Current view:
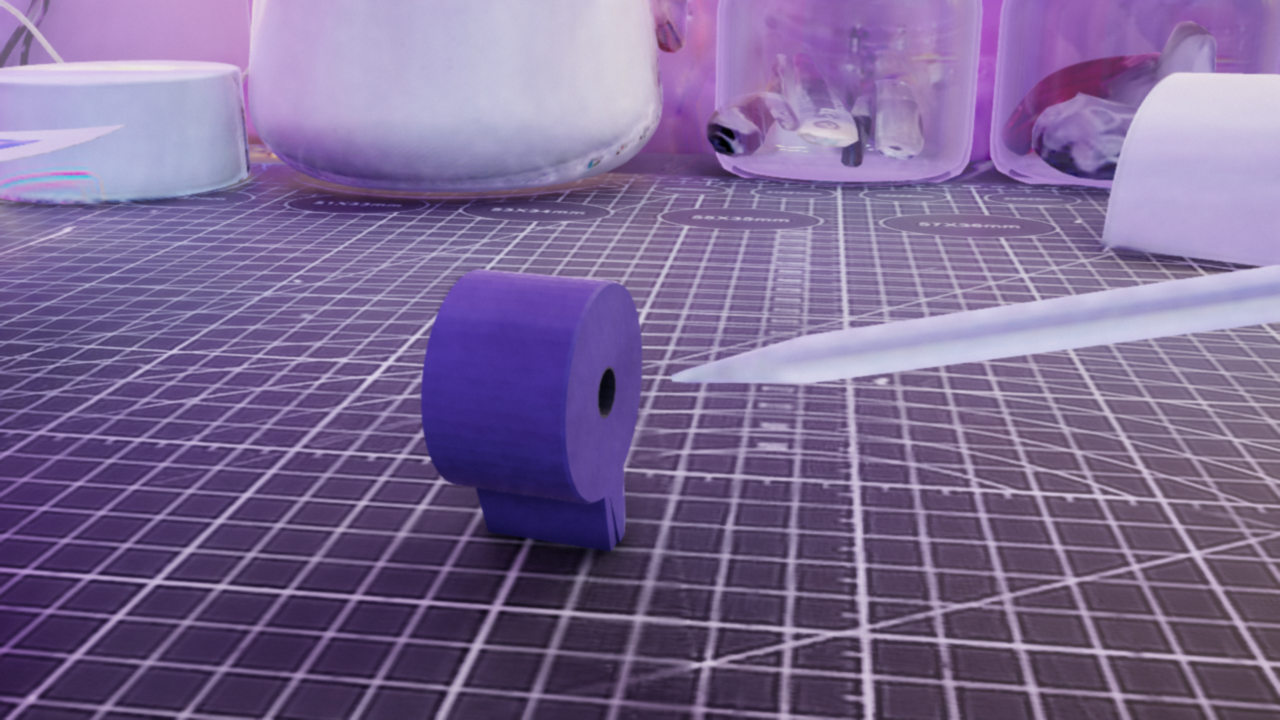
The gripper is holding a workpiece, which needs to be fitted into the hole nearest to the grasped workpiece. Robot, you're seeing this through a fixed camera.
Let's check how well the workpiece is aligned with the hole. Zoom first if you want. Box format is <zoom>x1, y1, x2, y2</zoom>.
<zoom>450, 180, 820, 550</zoom>
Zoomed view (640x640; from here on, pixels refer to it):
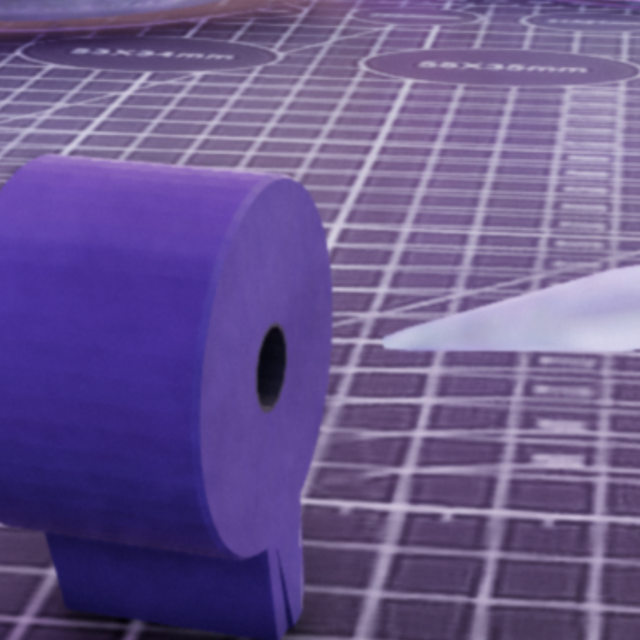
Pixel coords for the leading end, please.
(384, 342)
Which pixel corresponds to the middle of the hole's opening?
(271, 367)
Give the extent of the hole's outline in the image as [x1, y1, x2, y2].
[257, 326, 285, 408]
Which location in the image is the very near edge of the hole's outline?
(257, 366)
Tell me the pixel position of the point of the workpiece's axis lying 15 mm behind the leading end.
(566, 317)
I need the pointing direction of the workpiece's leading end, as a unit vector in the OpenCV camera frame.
[-0.91, 0.13, 0.39]
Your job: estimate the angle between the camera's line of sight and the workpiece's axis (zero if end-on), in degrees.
68.6°
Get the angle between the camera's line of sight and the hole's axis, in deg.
70.8°
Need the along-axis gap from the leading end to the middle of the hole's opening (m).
0.0104 m
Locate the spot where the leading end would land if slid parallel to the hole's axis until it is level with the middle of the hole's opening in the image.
(261, 329)
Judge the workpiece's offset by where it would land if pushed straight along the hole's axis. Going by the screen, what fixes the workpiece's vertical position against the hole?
Bring it lower
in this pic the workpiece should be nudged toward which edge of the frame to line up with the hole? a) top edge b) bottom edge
b
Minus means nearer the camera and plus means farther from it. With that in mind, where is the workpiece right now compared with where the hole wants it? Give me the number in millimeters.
-3.6 mm
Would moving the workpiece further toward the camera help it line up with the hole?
No
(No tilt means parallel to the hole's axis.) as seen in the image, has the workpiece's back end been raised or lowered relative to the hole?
it's been raised.
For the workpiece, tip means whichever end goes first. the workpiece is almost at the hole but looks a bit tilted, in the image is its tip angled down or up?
its tip is angled down.
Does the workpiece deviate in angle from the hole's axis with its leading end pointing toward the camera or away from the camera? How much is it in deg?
away, 5.9°
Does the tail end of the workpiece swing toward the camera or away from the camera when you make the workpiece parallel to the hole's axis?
away
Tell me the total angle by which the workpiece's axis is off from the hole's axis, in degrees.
14.3°
